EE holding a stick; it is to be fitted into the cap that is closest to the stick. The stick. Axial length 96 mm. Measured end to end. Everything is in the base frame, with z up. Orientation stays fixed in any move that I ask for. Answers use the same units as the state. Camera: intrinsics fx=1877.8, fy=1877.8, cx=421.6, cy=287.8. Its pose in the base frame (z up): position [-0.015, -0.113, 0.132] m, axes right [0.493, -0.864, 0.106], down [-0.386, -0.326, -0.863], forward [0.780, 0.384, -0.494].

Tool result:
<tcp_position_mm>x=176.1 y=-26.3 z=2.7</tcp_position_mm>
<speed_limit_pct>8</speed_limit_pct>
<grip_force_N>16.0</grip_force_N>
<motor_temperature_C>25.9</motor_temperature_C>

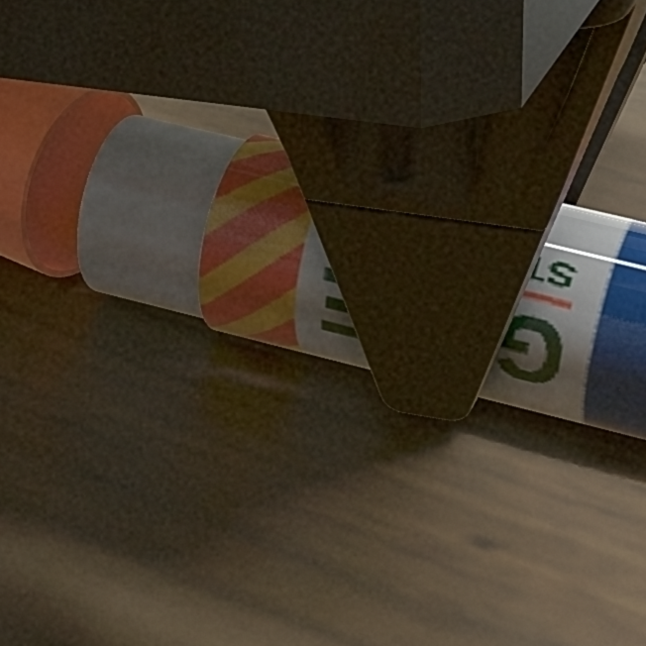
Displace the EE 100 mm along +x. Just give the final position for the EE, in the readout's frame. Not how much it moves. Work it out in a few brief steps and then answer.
Now at x=176.1 y=-26.3 z=2.7
Move by x=100.0 y=0.0 z=0.0
x: 176.1 + 100.0 = 276.1
y: -26.3 + 0.0 = -26.3
z: 2.7 + 0.0 = 2.7
=> x=276.1 y=-26.3 z=2.7
